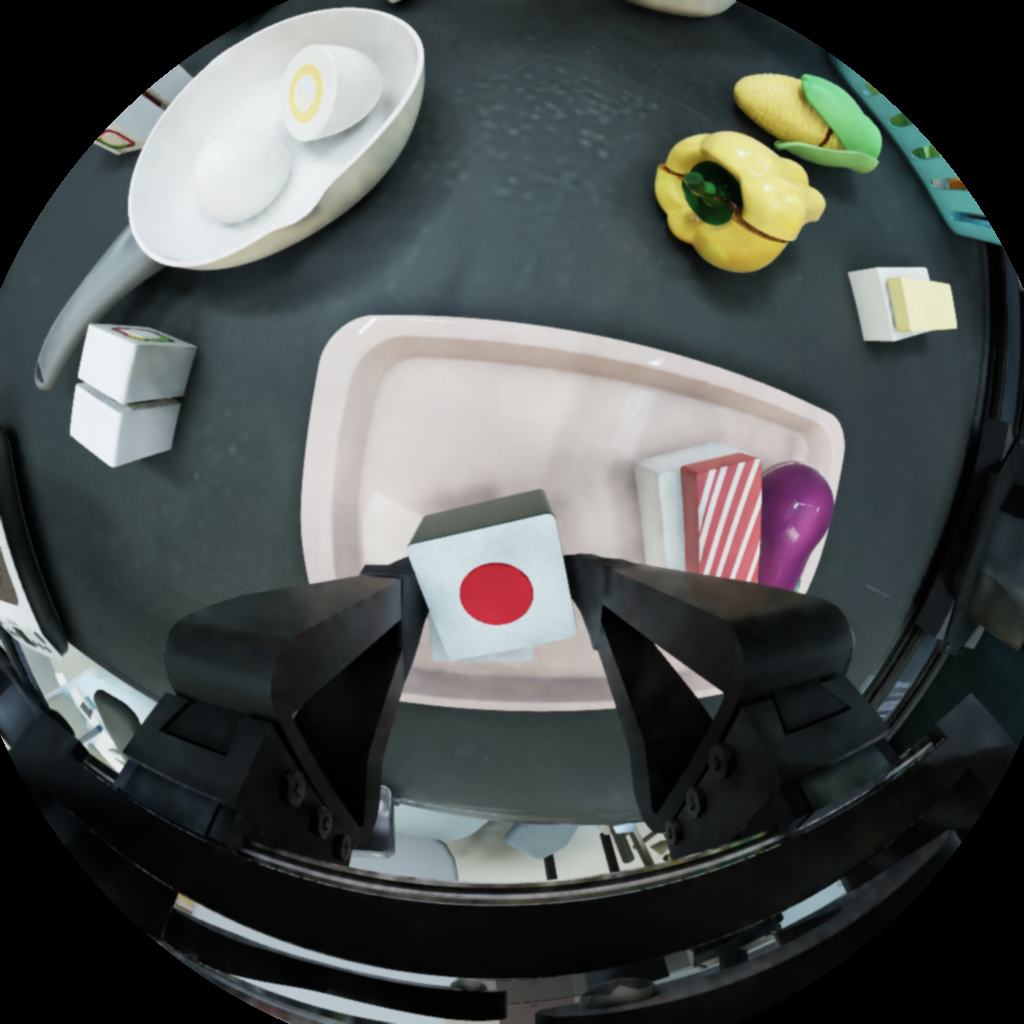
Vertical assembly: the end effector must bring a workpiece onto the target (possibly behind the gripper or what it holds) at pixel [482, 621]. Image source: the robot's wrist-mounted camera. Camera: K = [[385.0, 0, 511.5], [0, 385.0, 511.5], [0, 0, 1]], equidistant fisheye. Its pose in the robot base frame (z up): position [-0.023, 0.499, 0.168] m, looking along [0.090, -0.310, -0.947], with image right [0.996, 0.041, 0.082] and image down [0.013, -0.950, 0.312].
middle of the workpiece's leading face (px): (497, 558)
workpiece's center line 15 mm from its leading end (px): (496, 583)
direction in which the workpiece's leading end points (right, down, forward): [-0.03, -0.33, 0.94]
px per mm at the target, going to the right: 3.0
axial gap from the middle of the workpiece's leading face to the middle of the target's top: 2.8 mm
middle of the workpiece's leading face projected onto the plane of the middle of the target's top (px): (496, 554)
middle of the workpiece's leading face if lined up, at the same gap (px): (482, 625)
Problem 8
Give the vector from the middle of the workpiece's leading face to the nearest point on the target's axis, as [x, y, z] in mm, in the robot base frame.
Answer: [-4.0, -24.6, 0.0]
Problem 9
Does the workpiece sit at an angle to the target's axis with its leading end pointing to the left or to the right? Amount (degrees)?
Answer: 3 degrees right
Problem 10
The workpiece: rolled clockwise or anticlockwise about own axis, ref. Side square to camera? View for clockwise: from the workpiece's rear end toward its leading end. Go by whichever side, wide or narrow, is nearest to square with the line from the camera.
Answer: anticlockwise
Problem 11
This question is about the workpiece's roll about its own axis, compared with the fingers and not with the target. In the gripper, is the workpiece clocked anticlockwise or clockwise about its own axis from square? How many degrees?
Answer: 13 degrees anticlockwise
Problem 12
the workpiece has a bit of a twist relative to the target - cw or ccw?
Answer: ccw
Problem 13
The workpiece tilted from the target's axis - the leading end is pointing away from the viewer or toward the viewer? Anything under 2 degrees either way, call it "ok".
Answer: ok
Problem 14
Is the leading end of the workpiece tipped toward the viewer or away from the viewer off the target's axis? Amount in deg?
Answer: 1 degree toward
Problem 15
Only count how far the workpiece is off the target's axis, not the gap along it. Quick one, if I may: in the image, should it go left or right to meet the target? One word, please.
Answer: left
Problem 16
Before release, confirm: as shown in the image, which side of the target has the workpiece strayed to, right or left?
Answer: Right
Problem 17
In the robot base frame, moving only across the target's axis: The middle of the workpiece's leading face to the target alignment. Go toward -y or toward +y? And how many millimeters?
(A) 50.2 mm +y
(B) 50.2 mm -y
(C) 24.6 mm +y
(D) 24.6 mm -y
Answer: D
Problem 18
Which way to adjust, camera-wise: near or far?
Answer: Far.
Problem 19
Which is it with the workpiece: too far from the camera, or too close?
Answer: Too close to the camera, 24.3 mm.
